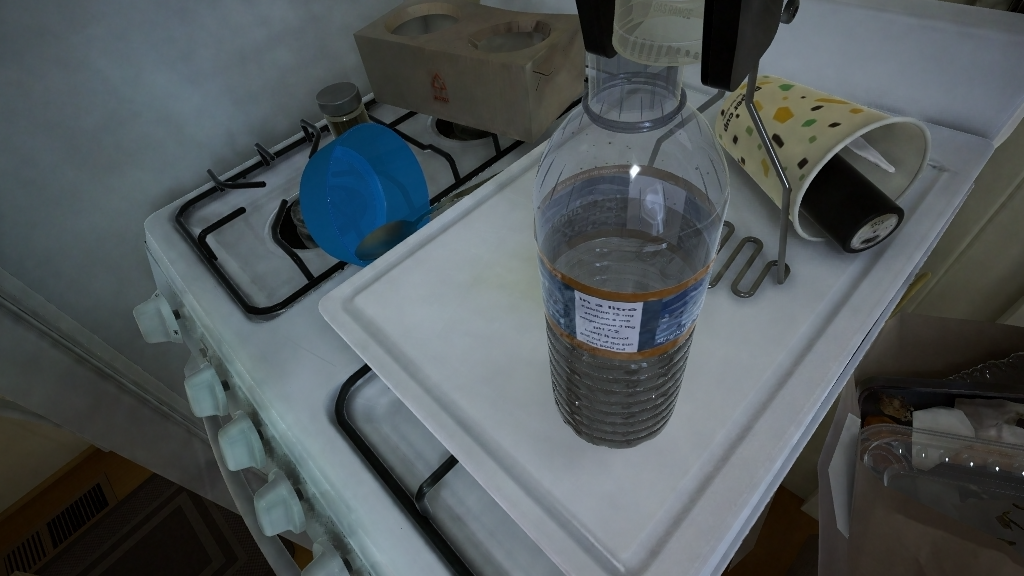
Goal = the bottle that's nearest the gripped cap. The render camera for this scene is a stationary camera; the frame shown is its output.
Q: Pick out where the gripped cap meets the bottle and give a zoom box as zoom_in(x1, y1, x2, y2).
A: zoom_in(560, 0, 830, 270)
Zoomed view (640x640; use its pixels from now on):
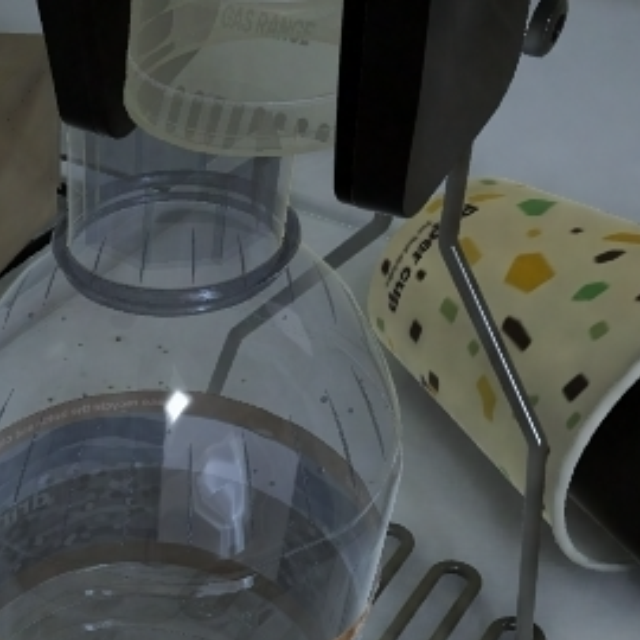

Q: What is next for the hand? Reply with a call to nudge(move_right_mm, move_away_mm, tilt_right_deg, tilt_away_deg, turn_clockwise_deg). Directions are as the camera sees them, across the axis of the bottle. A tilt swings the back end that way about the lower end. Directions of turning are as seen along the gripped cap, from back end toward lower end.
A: nudge(-7.9, 4.5, 0, 0, 0)
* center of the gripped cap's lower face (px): [262, 90]
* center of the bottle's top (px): [180, 138]
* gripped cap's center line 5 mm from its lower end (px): [268, 38]
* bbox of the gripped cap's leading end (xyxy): [123, 32, 407, 157]
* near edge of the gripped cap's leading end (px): [258, 158]
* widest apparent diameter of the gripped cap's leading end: 283 px
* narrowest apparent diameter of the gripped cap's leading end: 124 px
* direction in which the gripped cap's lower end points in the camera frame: [0.12, 0.63, 0.76]
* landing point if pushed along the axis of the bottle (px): [254, 157]
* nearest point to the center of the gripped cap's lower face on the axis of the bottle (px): [184, 73]
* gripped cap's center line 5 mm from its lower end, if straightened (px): [268, 38]
